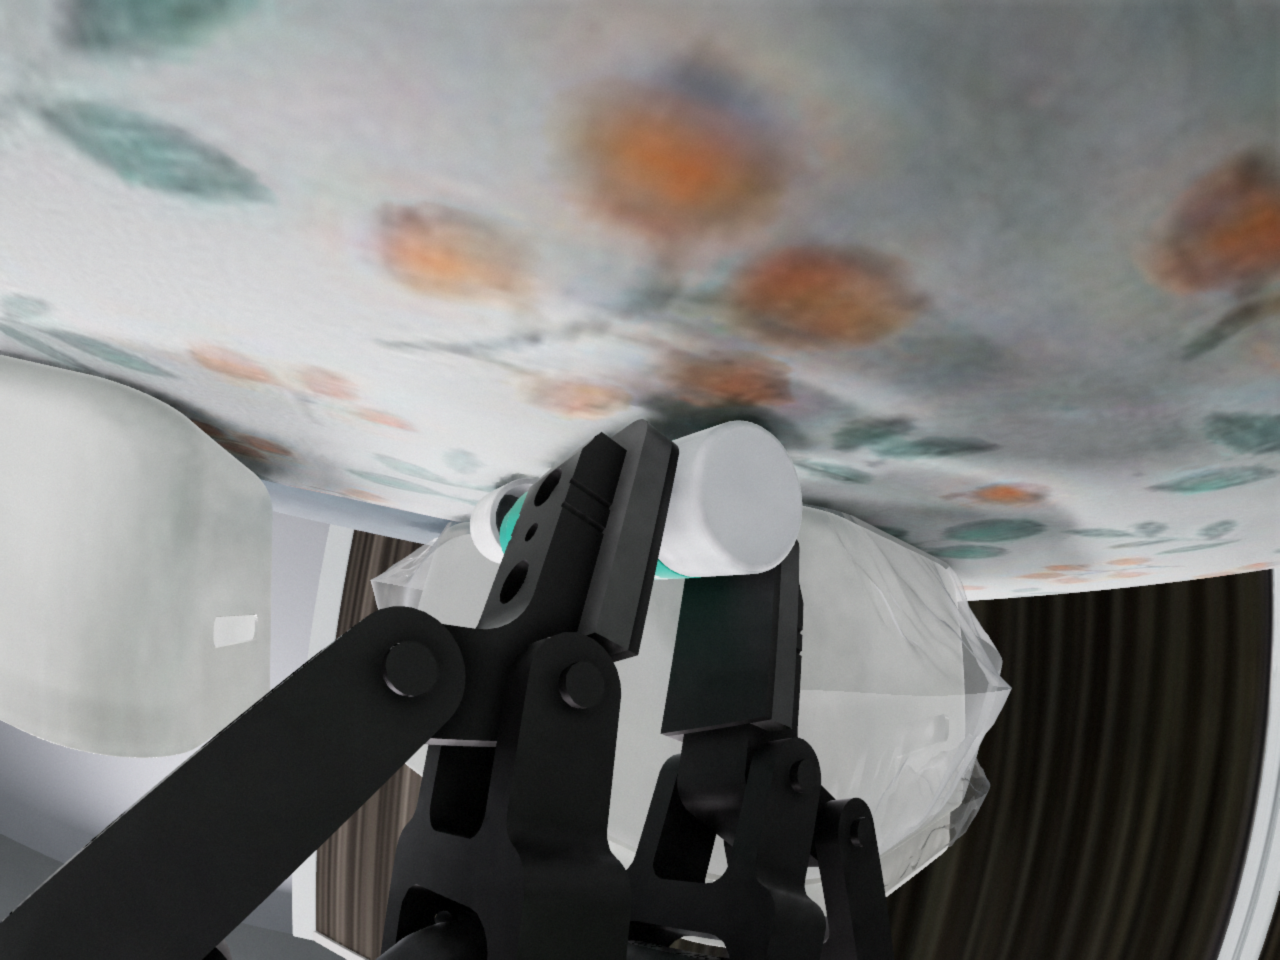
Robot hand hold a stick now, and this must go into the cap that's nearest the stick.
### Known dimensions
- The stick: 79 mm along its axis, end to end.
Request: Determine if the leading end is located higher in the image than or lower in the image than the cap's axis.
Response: lower
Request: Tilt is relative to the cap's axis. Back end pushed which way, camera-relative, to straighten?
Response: Toward the camera.
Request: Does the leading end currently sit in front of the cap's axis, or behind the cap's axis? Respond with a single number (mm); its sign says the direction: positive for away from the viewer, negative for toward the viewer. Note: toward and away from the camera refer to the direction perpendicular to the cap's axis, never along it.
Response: -6
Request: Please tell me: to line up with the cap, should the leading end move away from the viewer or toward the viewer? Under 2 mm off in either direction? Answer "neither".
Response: away
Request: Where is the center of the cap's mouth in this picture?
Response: (530, 519)
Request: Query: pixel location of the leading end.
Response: (533, 537)
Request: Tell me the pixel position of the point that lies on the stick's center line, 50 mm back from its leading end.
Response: (644, 516)
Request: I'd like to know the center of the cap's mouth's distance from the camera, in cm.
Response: 17.3 cm
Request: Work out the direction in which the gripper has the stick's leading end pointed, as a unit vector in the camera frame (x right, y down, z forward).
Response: [-0.57, 0.16, 0.81]
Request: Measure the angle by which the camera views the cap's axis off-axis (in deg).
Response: 20 deg
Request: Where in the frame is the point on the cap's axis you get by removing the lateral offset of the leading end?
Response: (548, 513)
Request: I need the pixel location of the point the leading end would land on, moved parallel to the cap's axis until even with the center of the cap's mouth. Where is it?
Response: (516, 541)
